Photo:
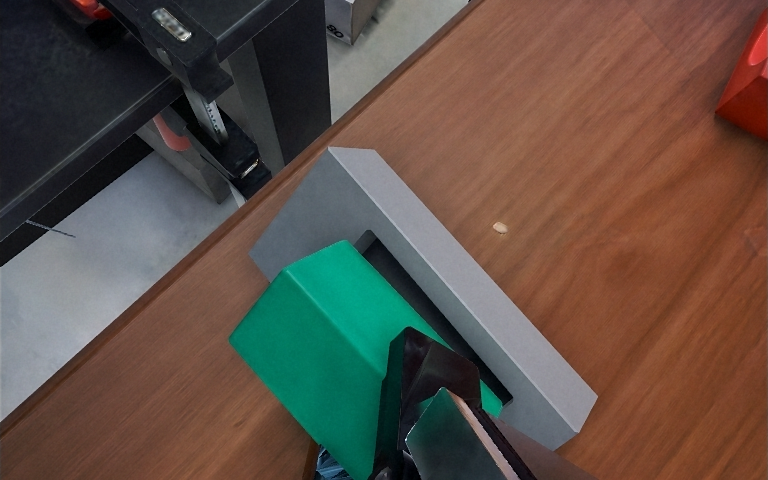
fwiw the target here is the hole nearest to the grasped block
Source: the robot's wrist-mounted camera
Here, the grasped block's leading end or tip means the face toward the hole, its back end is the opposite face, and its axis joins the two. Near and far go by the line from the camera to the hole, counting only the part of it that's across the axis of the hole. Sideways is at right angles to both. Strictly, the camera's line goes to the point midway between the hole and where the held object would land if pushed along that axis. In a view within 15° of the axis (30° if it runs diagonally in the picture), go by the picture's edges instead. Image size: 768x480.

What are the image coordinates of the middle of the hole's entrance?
(404, 341)
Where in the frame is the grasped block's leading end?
(391, 349)
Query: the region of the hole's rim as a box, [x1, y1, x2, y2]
[311, 227, 516, 459]
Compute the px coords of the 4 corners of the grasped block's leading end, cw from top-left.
(345, 236), (507, 404), (436, 460), (291, 302)
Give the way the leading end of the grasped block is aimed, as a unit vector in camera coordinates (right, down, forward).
[0.43, -0.22, 0.88]
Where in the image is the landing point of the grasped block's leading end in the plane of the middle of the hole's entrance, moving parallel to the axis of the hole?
(404, 342)
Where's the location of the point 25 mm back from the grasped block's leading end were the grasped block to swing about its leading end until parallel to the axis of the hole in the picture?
(339, 378)
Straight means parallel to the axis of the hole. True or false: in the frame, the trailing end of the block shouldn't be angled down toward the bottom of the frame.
True
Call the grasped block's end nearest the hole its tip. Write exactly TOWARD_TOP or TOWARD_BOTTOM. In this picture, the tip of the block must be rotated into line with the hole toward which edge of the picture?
TOWARD_BOTTOM
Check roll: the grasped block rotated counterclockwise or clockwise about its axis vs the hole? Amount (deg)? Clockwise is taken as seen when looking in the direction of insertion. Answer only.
0°
